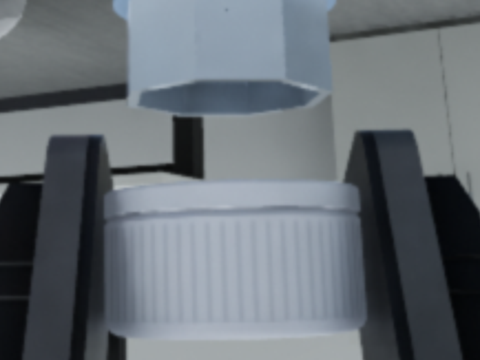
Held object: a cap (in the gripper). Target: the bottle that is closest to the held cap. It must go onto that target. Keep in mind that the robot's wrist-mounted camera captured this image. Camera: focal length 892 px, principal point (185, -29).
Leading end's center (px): (230, 192)
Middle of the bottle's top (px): (227, 99)
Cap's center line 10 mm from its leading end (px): (233, 272)
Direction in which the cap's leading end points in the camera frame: [-0.02, -0.95, 0.32]
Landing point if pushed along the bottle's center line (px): (227, 105)
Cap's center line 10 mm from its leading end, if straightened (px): (233, 272)
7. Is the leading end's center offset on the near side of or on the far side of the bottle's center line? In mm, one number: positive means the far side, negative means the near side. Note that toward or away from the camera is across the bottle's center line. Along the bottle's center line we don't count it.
4
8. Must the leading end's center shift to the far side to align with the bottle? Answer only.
No
